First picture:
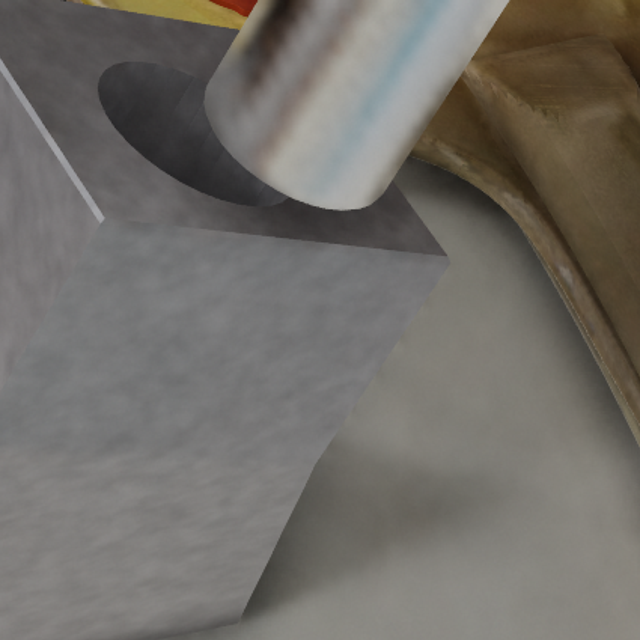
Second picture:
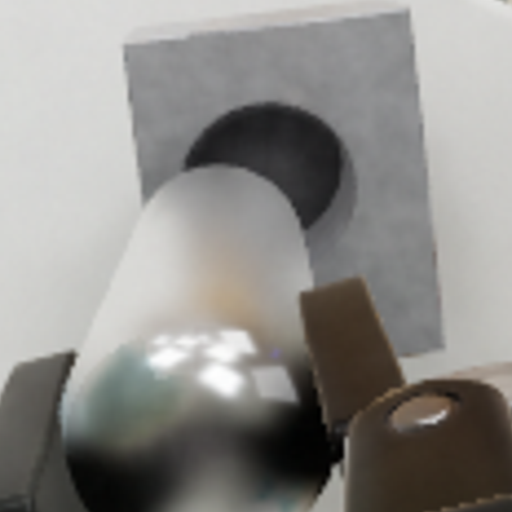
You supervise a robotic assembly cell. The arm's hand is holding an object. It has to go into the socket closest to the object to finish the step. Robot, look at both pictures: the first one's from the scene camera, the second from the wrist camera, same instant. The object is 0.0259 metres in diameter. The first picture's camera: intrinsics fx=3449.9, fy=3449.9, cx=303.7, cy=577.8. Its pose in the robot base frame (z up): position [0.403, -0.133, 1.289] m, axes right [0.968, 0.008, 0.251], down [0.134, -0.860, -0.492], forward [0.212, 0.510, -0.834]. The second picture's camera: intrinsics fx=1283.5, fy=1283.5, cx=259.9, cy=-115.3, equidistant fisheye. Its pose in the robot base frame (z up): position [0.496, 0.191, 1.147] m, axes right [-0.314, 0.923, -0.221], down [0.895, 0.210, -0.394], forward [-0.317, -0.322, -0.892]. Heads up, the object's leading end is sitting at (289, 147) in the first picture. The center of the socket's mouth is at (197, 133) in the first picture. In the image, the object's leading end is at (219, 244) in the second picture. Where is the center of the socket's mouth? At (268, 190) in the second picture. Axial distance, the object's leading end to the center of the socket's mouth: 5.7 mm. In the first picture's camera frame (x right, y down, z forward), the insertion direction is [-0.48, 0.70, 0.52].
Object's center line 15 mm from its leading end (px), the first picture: (347, 55)
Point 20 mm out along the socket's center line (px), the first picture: (273, 8)
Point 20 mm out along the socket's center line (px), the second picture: (274, 216)
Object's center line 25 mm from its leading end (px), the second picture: (215, 282)
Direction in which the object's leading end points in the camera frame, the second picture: [-0.01, 0.07, 1.00]
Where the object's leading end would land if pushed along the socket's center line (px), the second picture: (219, 236)
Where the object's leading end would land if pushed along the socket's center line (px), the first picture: (268, 182)
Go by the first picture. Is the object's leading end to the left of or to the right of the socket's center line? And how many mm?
10.9 mm right
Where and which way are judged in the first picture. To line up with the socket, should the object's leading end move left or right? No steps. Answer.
Left
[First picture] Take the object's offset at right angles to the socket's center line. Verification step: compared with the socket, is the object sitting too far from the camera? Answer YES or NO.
NO
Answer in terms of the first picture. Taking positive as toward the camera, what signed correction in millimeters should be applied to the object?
-1.3 mm
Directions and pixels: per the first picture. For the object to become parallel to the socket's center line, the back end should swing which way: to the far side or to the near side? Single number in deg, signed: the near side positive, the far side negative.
-2.0
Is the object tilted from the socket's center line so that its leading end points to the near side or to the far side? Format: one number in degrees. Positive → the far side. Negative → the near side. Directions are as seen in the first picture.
2.0
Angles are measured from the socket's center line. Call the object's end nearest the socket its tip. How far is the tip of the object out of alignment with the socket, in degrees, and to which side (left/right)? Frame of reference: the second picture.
1.5 degrees, right
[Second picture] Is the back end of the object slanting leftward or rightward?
It slants leftward.
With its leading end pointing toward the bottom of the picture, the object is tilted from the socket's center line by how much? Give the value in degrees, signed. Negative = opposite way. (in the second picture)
1.2
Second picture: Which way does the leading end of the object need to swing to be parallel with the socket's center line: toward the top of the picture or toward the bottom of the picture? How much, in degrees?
1.2° up
